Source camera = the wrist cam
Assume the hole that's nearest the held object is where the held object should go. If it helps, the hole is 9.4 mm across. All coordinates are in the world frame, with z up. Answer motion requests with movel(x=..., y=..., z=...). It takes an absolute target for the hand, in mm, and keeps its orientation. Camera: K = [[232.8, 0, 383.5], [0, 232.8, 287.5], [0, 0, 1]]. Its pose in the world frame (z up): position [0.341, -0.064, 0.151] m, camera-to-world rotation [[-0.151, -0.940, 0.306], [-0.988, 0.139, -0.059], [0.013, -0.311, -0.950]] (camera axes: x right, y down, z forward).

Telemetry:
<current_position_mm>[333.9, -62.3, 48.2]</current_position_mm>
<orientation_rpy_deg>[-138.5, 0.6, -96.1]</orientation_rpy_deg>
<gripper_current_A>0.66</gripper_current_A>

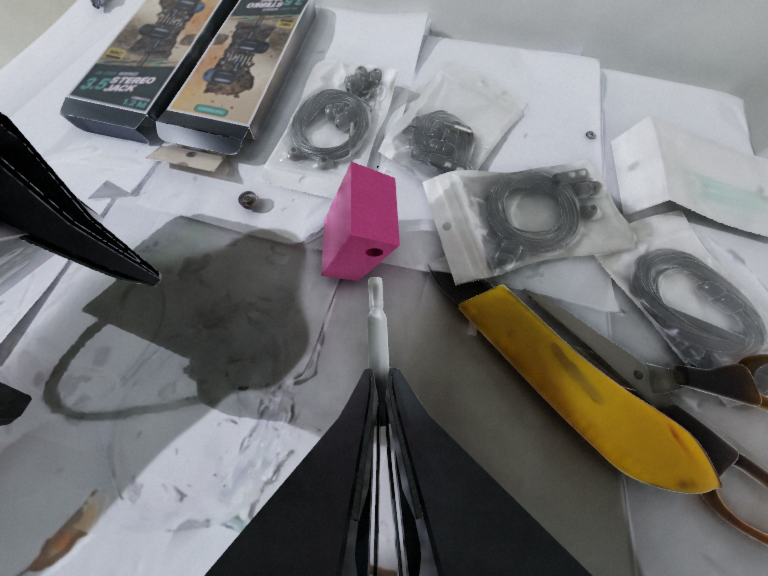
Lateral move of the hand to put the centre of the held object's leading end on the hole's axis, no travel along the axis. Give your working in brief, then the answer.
Now at [333.9, -62.3, 48.2]
Move by [0.0, 0.2, -9.4]
x: 333.9 + 0.0 = 333.9
y: -62.3 + 0.2 = -62.1
z: 48.2 - 9.4 = 38.8
Answer: movel(x=333.9, y=-62.1, z=38.8)
